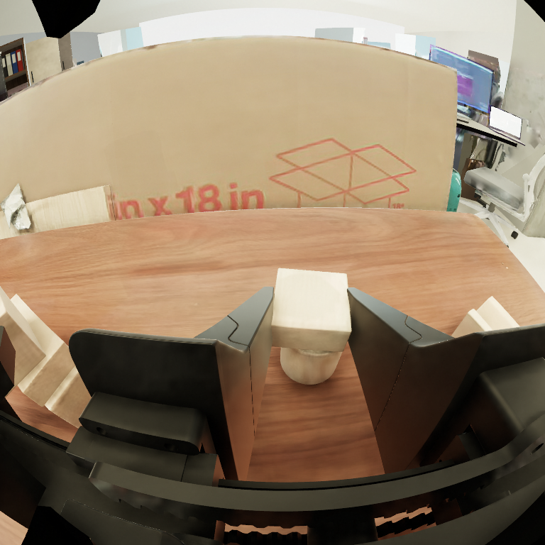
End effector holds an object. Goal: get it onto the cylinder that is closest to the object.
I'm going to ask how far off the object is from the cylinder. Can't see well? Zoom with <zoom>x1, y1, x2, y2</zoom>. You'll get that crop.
<zoom>210, 240, 350, 380</zoom>
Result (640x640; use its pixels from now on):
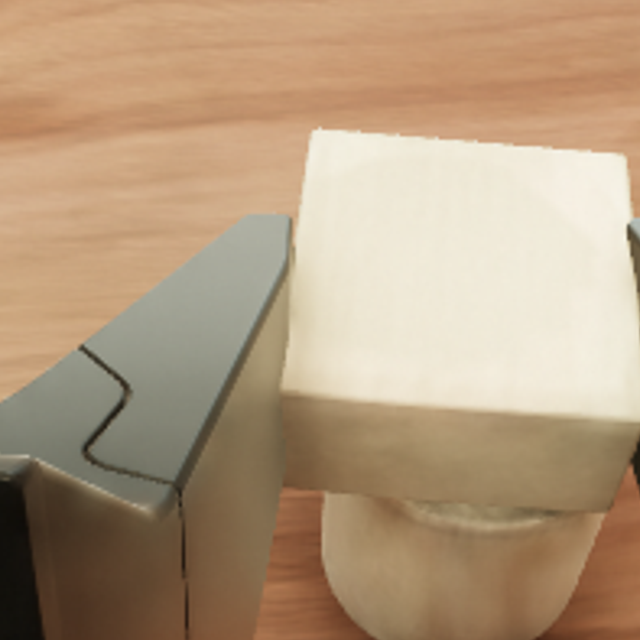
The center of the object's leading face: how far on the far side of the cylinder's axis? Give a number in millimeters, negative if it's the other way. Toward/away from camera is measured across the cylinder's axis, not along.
0.3
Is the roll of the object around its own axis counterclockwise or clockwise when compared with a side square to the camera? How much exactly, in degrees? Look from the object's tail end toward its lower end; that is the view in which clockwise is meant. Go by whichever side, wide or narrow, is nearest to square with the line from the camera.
counterclockwise, 6°
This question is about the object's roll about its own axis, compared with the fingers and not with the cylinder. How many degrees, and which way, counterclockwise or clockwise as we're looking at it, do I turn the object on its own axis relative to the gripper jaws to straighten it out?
6 degrees counterclockwise
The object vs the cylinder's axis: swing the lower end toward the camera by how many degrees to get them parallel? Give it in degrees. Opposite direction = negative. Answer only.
1
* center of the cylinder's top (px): (486, 390)
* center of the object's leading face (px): (450, 366)
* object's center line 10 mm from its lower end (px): (462, 298)
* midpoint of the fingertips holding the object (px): (439, 273)
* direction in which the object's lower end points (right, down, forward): [0.00, 0.72, 0.70]
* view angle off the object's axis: 37°
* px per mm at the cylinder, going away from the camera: 8.6
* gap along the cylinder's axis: 2.1 mm
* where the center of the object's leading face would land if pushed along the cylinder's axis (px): (448, 380)
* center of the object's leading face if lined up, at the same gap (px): (489, 376)
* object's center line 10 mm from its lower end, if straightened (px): (462, 296)
